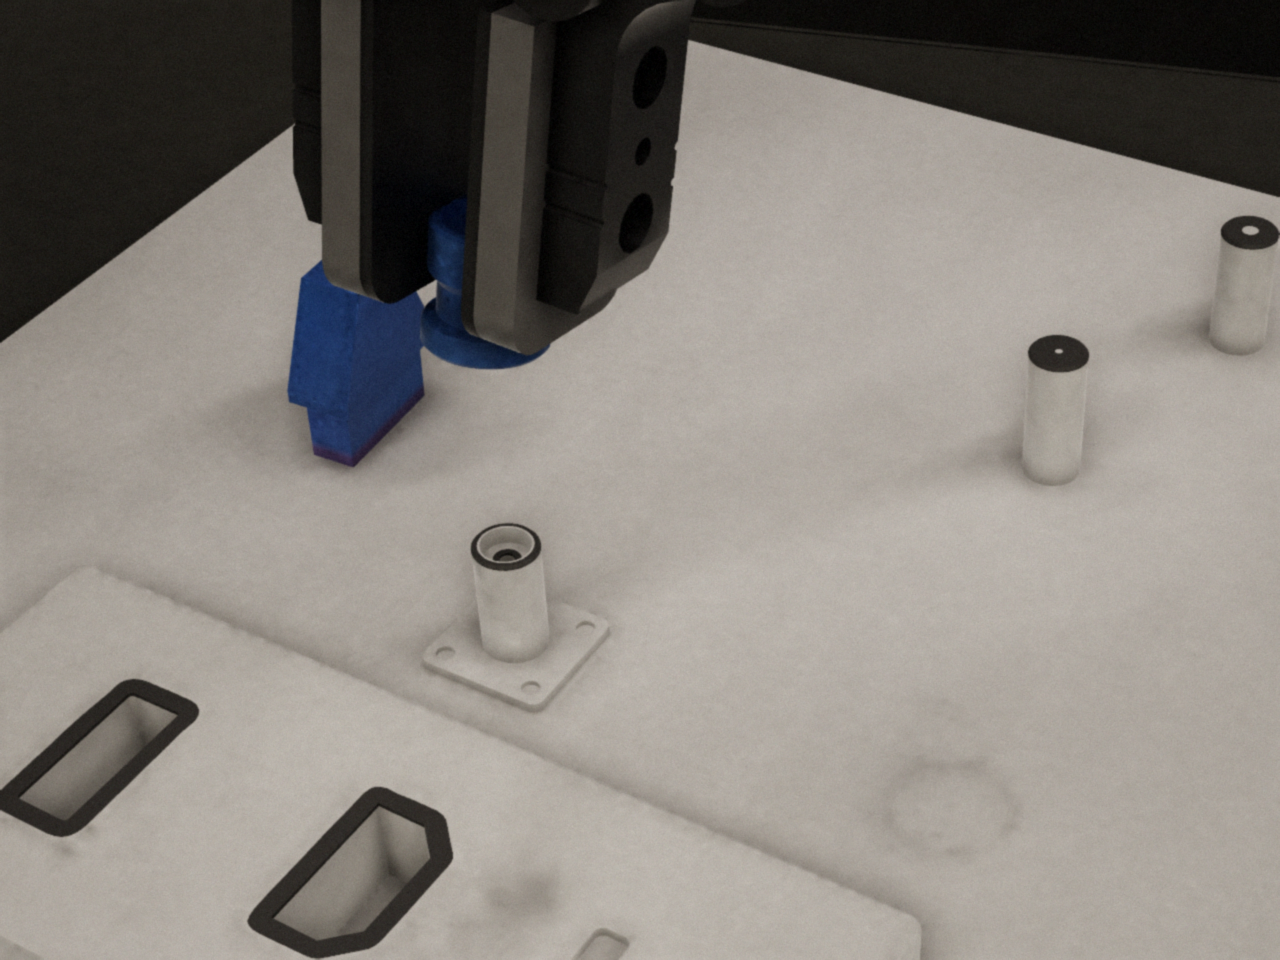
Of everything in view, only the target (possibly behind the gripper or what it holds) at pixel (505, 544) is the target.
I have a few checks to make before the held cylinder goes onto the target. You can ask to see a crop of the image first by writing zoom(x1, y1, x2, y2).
zoom(340, 180, 820, 660)
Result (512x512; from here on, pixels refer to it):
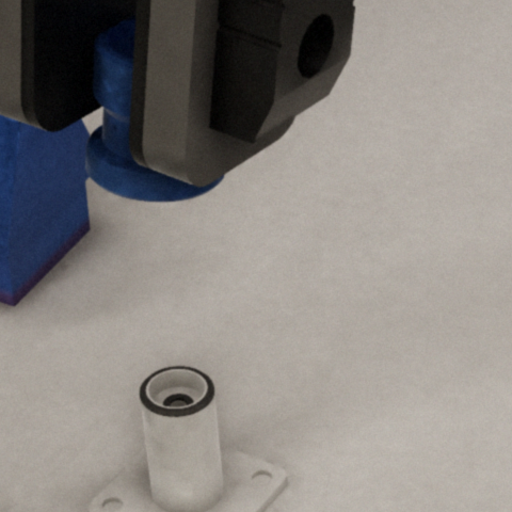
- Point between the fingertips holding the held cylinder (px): (146, 56)
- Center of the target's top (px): (176, 388)
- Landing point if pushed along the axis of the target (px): (176, 389)
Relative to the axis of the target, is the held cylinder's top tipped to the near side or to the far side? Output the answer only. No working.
Far side
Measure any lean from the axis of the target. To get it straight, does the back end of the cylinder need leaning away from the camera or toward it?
Toward the camera
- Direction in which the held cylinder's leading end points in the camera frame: [-0.07, 0.86, 0.51]
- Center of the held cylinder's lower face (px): (155, 172)
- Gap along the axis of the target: 29 mm
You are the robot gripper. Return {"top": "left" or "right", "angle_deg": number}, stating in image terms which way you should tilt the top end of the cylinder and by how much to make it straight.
{"top": "left", "angle_deg": 7}
